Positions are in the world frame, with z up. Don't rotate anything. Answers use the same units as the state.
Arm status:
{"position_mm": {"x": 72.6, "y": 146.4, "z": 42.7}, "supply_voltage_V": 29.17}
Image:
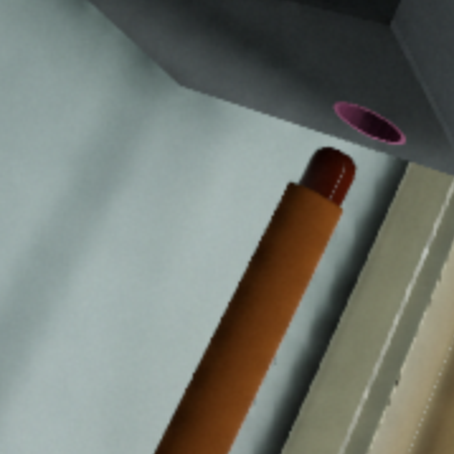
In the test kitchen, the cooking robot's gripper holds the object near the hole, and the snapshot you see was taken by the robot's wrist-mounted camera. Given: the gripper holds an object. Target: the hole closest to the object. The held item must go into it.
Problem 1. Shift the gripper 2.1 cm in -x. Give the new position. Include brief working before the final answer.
Now at {"x": 72.6, "y": 146.4, "z": 42.7}
Move by {"x": -21.0, "y": 0.0, "z": 0.0}
x: 72.6 - 21.0 = 51.6
y: 146.4 + 0.0 = 146.4
z: 42.7 + 0.0 = 42.7
So: {"x": 51.6, "y": 146.4, "z": 42.7}
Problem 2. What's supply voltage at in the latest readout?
29.17 V
